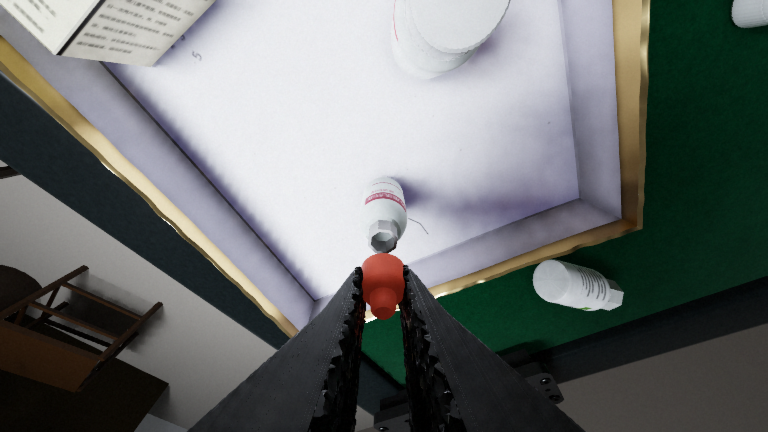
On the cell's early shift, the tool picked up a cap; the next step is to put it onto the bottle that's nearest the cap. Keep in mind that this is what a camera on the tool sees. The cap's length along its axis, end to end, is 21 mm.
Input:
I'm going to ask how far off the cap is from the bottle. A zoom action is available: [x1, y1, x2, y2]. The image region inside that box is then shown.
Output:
[290, 200, 440, 350]
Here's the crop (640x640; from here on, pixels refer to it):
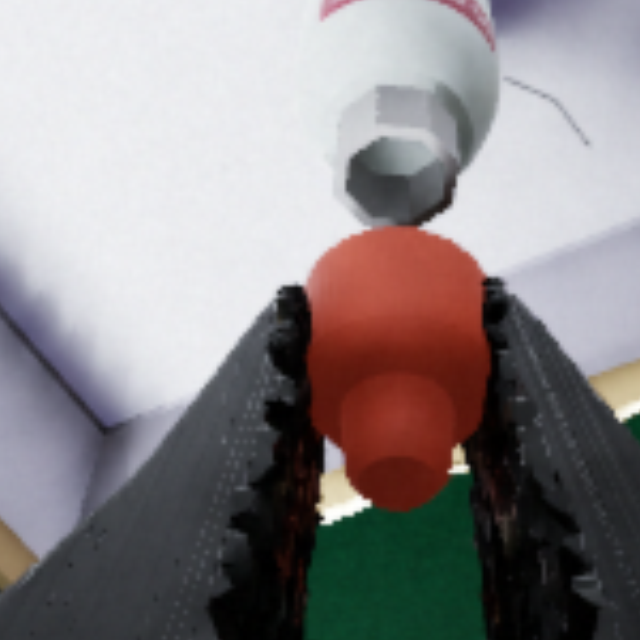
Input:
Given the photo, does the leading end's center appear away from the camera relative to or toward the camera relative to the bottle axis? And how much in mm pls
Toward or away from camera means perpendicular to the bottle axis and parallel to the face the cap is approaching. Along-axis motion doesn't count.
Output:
away, 5 mm
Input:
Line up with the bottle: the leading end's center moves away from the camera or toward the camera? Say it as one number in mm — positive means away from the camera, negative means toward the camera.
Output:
-5
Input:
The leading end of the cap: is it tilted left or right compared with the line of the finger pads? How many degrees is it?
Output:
0 degrees
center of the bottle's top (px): (395, 180)
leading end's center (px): (396, 301)
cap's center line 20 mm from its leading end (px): (397, 472)
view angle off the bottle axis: 34 degrees
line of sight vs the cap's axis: 43 degrees
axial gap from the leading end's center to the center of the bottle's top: 13 mm
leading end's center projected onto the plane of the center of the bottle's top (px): (395, 219)
